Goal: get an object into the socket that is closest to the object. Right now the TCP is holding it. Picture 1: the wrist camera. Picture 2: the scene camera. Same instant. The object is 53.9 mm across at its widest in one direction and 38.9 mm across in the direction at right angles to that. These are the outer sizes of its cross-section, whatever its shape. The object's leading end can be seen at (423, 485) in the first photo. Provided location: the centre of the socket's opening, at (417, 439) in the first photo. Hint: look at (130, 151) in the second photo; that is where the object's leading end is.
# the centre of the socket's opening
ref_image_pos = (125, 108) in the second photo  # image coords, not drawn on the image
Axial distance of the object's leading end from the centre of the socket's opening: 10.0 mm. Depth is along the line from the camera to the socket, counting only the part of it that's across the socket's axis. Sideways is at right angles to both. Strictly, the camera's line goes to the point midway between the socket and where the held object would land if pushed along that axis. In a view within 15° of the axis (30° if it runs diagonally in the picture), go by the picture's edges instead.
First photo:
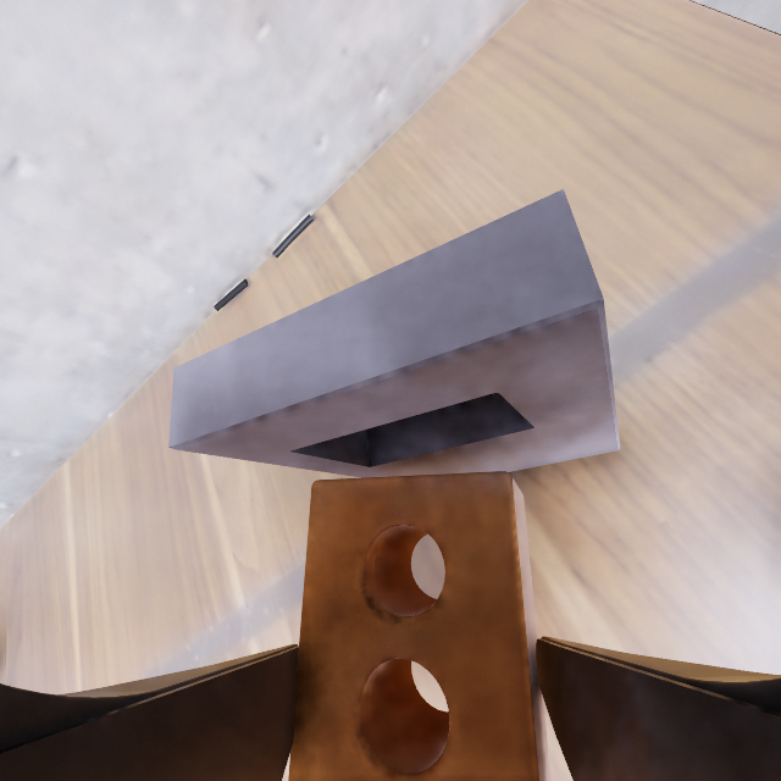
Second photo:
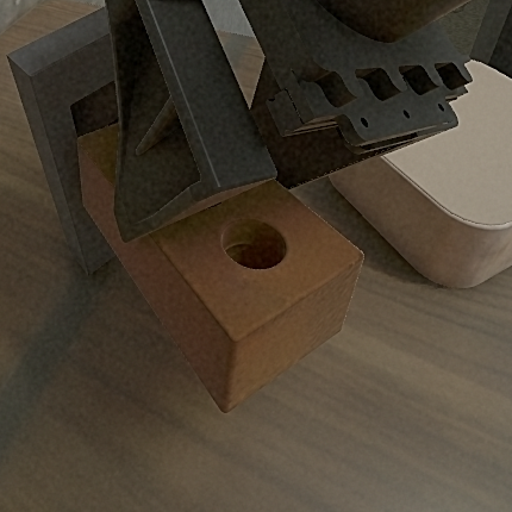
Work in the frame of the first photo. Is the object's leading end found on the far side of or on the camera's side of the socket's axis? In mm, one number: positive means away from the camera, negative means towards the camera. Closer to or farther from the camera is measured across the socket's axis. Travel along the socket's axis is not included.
+17.1
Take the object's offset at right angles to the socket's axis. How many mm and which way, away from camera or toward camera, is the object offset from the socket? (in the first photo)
17.1 mm away from the camera.
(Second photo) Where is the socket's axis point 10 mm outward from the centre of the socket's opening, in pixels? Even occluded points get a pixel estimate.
(139, 119)
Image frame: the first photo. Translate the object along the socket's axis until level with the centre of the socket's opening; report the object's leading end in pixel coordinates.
(418, 452)
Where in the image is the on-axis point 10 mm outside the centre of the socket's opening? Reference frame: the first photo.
(423, 476)
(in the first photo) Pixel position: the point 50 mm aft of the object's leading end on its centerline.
(426, 685)
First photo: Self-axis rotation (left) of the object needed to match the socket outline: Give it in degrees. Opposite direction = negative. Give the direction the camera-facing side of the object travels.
+8
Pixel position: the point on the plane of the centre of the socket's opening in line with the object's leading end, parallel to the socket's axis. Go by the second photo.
(118, 139)
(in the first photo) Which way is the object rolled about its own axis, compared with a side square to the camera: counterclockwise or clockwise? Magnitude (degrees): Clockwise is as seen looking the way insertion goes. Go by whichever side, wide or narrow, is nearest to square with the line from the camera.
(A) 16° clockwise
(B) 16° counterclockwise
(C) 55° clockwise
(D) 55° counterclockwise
B
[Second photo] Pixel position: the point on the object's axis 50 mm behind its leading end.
(195, 223)
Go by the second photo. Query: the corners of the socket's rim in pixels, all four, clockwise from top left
(69, 105), (166, 49), (171, 111), (85, 168)
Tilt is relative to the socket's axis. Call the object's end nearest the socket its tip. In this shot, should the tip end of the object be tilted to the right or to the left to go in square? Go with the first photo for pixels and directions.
It should be tilted to the left.
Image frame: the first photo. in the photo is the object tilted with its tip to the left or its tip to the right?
right
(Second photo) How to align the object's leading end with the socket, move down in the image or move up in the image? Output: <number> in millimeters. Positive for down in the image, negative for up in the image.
-13.6
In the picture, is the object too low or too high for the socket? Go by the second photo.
It's too low in the picture.
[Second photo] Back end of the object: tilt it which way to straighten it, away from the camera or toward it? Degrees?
Away from the camera, 7°
